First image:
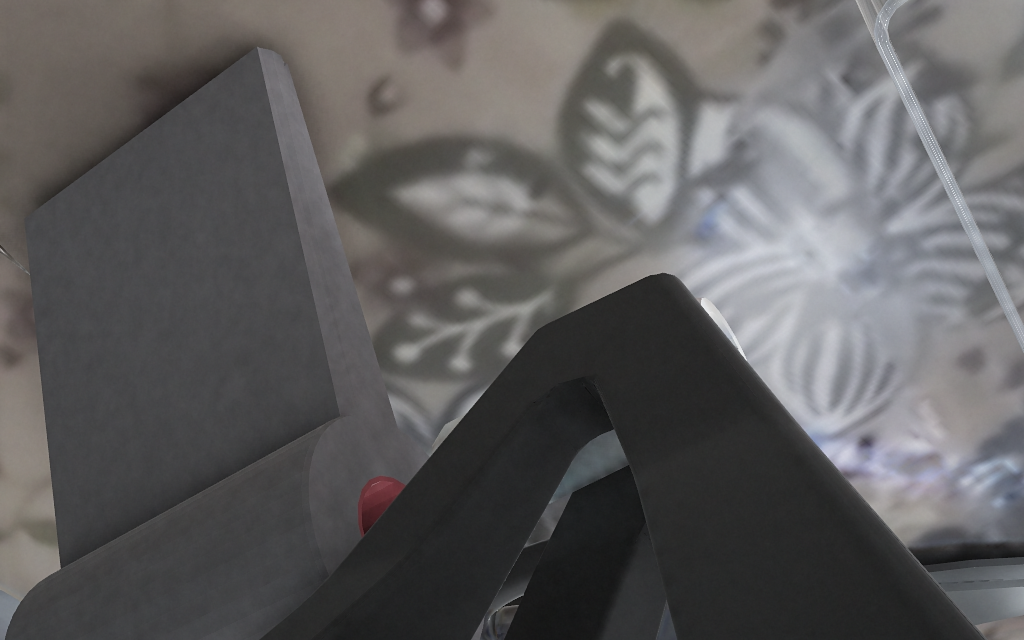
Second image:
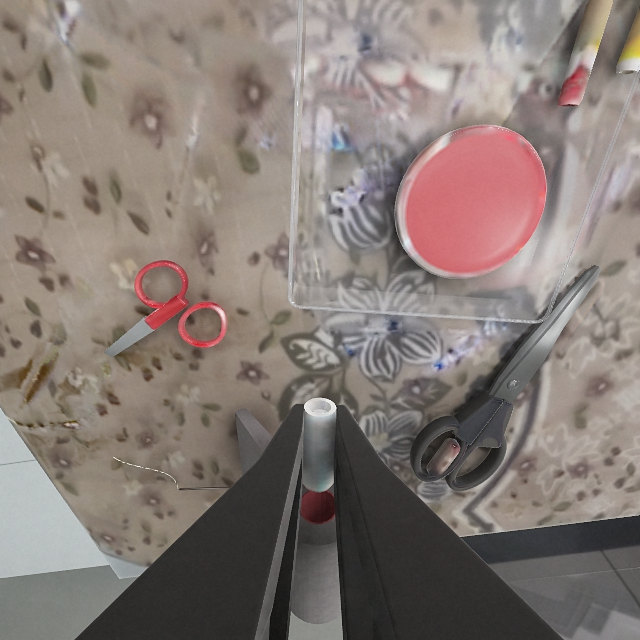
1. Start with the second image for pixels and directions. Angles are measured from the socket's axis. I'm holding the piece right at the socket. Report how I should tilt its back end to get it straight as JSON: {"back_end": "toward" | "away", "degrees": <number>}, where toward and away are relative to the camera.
{"back_end": "toward", "degrees": 3}
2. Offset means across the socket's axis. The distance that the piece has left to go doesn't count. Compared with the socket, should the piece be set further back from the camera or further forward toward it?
Further forward
